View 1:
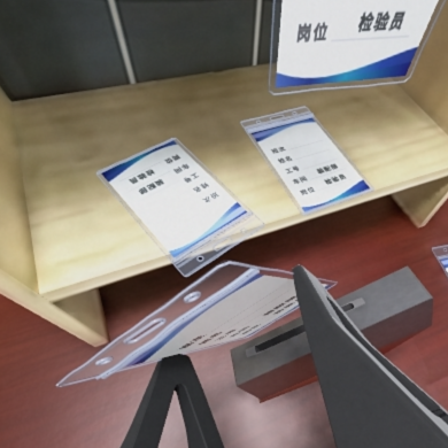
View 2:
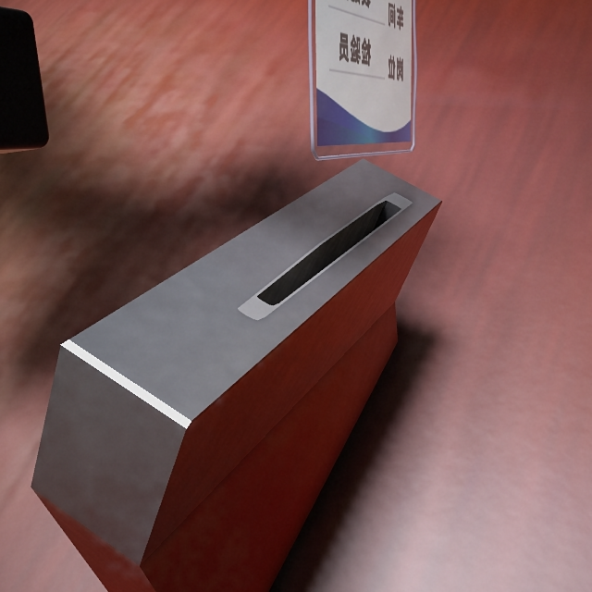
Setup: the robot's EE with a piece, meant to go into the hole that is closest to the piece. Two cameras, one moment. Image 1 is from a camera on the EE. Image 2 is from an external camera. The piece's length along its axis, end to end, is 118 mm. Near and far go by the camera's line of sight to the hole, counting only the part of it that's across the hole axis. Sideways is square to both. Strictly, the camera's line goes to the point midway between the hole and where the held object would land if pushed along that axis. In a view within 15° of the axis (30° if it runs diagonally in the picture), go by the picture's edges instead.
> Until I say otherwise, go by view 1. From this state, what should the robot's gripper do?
Swing the piece's rear end 19° to the right and 24° away from the viewer, pivoting on its leading end. Then push it straight in.
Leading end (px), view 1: (290, 311)
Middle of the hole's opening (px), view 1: (303, 328)
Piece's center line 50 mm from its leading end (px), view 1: (251, 317)
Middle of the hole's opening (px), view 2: (337, 245)
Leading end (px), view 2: (370, 155)
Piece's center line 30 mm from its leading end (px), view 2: (370, 25)
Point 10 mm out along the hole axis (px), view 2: (350, 212)
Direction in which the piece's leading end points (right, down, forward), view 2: [0.02, 0.98, 0.18]
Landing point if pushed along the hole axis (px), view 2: (334, 244)
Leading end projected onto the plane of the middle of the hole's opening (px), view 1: (303, 329)
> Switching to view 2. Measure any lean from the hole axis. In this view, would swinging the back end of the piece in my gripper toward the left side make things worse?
Yes
